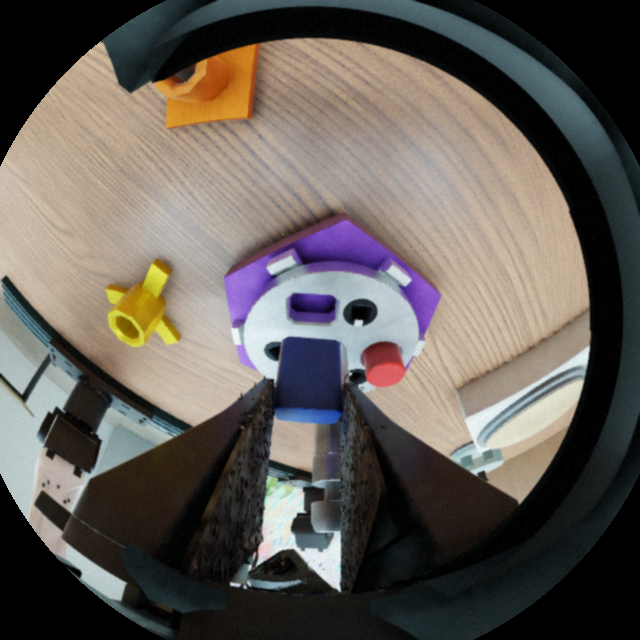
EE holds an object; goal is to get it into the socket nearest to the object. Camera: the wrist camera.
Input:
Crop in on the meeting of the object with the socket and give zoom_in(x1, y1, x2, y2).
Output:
zoom_in(210, 200, 460, 450)
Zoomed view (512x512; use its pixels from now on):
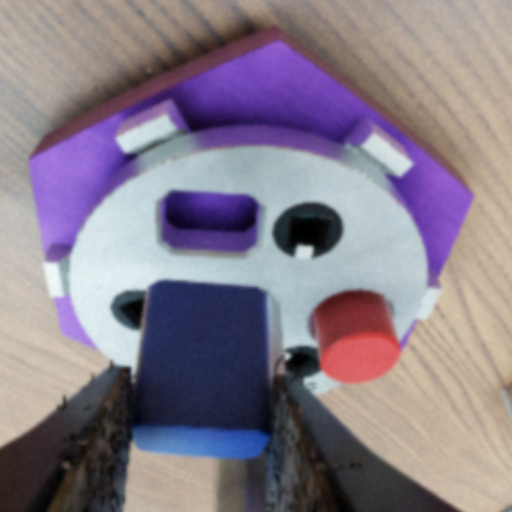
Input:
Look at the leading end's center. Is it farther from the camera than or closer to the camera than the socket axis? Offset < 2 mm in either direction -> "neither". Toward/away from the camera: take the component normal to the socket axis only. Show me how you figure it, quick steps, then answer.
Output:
Leading end at (206, 304), socket at (209, 225)
Gap along the axis ≈ 33.0 mm
Pushed straight in, it lands at (211, 215)
Its miss has a component of 10.6 px closer to the camera
Scale that way ≈ 2.93 px/mm
Offset = 10.6 / 2.93 = 3.6 mm
=> closer
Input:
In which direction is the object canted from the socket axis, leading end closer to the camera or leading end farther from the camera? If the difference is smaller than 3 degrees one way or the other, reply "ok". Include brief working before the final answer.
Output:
Leading end at (206, 304)
30 mm back along its center line: (200, 435)
If it were straight, that would be at (200, 423)
The difference has a component of 13.8 px farther from the camera
At about 2.55 px/mm, that's 13.8 / 2.55 = 5.4 mm
Its tail end leans asin(5.4 / 30) = 10° that way, so its leading end points closer to the camera
=> closer
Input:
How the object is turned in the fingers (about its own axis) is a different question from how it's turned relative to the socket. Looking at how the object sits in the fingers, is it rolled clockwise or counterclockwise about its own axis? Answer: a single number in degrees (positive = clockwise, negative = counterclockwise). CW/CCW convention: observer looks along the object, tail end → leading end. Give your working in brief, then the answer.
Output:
Across its leading end, its midline runs from (148, 299) to (265, 308)
Square in the fingers, that would run from (148, 301) to (265, 307)
So it's rolled about 2° clockwise
=> 2
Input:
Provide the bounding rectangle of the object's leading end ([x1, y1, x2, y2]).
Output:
[146, 274, 272, 330]
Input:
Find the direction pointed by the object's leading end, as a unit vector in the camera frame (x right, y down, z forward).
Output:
[0.02, -0.77, 0.64]
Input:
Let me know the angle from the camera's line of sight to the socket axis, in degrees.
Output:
38 degrees
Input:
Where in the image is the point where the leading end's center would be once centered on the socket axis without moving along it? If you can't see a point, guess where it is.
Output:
(204, 315)
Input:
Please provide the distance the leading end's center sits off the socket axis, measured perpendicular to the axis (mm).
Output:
3.6 mm
